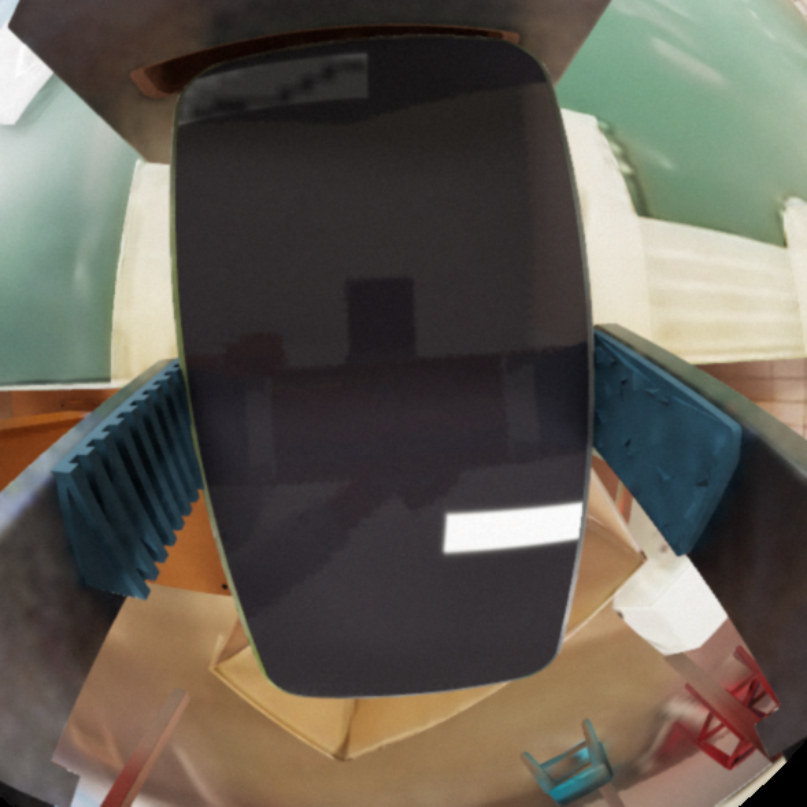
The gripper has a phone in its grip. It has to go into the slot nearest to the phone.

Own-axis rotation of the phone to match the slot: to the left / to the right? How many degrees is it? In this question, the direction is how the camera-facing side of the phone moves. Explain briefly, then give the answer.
Across its leading end, its midline runs from [206, 77] to [512, 49]
Matched to the slot, that would run from [204, 74] to [511, 52]
So it's rolled about 2° to the left
So: Right, 2 degrees
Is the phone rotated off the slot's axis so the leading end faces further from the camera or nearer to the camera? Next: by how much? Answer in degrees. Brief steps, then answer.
Leading end at [358, 49]
50 mm back along its center line: [380, 266]
If it were straight, that would be at [375, 258]
The difference has a component of 10.5 px further from the camera
At about 1.61 px/mm, that's 10.5 / 1.61 = 6.5 mm
Its tail end leans asin(6.5 / 50) = 7° that way, so its leading end points nearer to the camera
So: Nearer, 7 degrees
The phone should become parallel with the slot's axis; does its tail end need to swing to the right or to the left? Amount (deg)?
Left, 1 degree
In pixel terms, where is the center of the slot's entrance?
[319, 47]
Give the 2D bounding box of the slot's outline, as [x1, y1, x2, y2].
[141, 32, 504, 96]
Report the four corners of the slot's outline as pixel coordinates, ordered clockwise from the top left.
[141, 69], [504, 32], [492, 64], [161, 96]
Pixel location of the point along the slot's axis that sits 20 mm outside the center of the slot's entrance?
[319, 112]
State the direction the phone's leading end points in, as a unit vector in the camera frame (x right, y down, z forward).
[-0.09, -0.99, -0.12]
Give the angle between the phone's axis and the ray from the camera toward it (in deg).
50 degrees
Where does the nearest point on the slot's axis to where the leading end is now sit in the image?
[319, 54]
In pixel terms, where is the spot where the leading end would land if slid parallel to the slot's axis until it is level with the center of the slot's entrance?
[358, 42]
